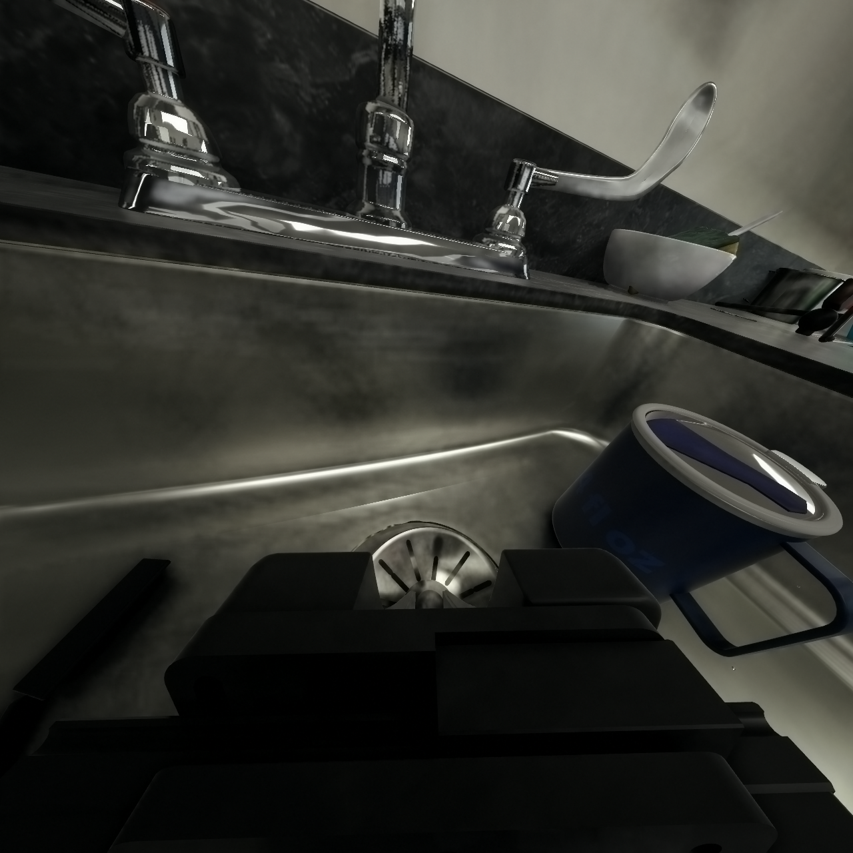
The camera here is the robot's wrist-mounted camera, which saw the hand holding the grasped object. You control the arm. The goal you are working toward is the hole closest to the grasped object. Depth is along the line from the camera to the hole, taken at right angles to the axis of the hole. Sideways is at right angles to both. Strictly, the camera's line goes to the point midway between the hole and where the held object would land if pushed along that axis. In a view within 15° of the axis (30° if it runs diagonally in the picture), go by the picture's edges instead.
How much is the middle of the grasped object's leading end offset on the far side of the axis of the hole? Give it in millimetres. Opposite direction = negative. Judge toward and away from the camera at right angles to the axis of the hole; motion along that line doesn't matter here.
-1
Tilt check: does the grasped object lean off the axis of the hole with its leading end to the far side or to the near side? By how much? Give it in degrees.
16 deg to the far side
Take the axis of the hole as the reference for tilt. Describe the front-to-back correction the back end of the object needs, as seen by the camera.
Leaning away from the camera
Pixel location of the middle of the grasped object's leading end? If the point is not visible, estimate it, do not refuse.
[428, 611]
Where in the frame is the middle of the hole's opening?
[426, 614]
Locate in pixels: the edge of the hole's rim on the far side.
[472, 537]
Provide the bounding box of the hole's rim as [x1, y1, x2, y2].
[311, 518, 530, 795]
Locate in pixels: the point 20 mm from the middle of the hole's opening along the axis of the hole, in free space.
[434, 601]
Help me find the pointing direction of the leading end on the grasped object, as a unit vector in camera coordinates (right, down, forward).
[-0.03, 0.61, 0.79]
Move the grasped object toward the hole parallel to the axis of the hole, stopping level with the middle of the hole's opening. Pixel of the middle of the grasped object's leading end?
[426, 614]
